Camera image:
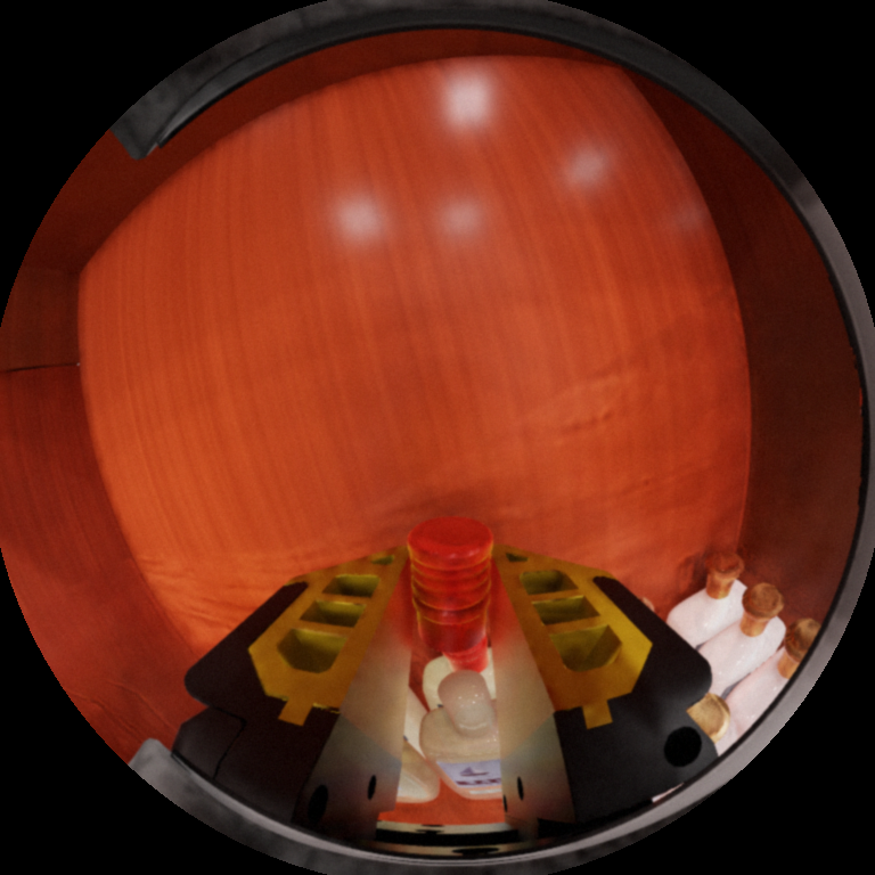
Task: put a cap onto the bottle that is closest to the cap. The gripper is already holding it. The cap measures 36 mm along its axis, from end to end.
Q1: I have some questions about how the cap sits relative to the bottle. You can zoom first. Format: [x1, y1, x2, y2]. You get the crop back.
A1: [320, 490, 580, 750]
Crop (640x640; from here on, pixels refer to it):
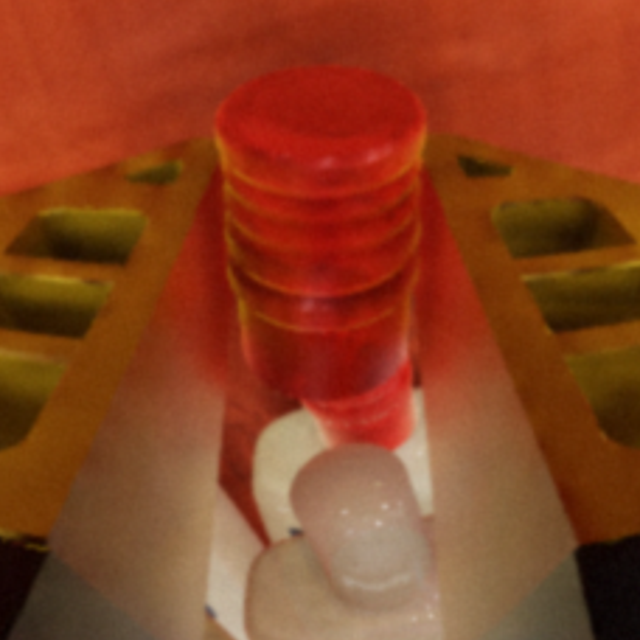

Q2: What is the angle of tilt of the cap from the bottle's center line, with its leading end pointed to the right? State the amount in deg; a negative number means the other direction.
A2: -12

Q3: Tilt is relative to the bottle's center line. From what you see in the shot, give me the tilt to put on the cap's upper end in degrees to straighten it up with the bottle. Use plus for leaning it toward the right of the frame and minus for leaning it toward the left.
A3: -12°

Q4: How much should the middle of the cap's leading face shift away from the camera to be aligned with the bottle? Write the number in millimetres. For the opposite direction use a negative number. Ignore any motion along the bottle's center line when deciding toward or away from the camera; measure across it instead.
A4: -1.7

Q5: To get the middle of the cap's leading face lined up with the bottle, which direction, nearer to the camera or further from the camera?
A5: nearer
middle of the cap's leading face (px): x=325, y=346
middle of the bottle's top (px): x=348, y=488
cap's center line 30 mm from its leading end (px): x=321, y=157
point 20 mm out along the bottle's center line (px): x=319, y=416
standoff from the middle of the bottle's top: 31.9 mm
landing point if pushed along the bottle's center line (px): x=370, y=472
